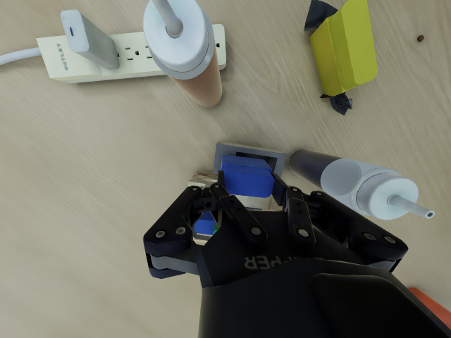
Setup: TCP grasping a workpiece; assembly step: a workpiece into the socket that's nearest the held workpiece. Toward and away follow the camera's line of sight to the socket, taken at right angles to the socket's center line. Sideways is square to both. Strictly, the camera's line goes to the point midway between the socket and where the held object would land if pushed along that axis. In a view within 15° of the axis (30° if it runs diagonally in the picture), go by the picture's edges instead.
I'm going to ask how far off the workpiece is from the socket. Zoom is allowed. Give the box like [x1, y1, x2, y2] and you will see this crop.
[190, 110, 300, 220]
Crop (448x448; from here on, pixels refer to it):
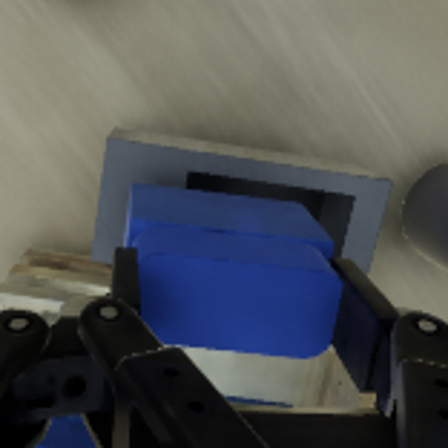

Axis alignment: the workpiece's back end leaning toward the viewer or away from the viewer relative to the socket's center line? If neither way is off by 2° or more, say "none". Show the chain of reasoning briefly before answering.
If it were straight, the workpiece would be seen about 16° from end-on
It's seen about 22° from end-on
Its back end leans 22 - 16 = 6° away from the viewer, so its leading end points toward the viewer
=> away

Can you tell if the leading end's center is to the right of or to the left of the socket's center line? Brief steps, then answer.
Leading end at (210, 232), socket at (263, 224)
Gap along the axis ≈ 6.1 mm
Pushed straight in, it lands at (208, 228)
Its miss has a component of 49.7 px to the left
Scale that way ≈ 2.66 px/mm
Offset = 49.7 / 2.66 = 18.7 mm
=> left

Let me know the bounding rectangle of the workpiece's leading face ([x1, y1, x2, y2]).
[121, 182, 302, 279]

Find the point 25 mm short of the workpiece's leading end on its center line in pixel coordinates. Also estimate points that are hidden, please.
(219, 259)

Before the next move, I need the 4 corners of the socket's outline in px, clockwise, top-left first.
(188, 170), (356, 195), (336, 275), (174, 251)

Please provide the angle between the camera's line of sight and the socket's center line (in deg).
17°

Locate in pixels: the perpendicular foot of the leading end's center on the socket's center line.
(267, 228)
